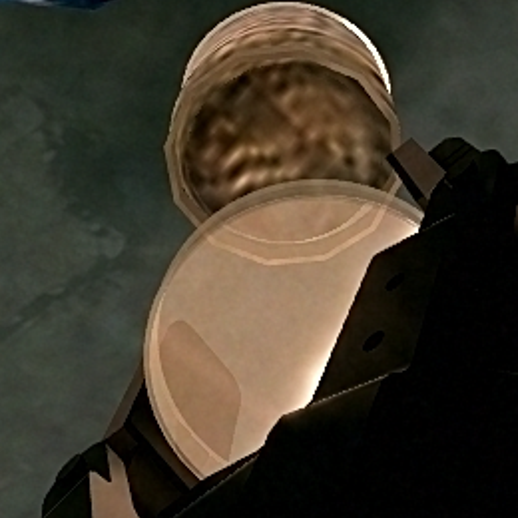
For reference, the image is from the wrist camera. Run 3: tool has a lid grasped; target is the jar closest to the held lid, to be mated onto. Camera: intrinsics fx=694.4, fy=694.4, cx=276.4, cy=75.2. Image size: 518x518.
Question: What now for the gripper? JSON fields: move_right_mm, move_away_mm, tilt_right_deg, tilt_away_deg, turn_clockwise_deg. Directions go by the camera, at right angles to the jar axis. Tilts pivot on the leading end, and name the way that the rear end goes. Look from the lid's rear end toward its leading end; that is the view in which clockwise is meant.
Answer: {"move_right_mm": -6.2, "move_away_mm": -16.2, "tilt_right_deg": 0, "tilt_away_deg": 12, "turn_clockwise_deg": 0}
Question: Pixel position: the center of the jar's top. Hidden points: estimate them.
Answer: [283, 163]
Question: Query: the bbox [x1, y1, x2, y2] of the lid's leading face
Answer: [153, 180, 487, 494]
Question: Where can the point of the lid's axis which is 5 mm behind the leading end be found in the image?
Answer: [319, 357]
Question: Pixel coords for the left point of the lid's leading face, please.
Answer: [152, 343]
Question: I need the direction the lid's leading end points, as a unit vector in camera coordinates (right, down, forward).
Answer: [0.03, -0.13, 0.99]
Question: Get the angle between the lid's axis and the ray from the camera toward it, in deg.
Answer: 28 degrees
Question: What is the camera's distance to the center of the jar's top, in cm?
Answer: 15.2 cm
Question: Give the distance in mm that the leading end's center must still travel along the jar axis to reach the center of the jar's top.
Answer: 36.9 mm
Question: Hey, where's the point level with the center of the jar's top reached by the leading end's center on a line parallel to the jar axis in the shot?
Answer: [312, 228]
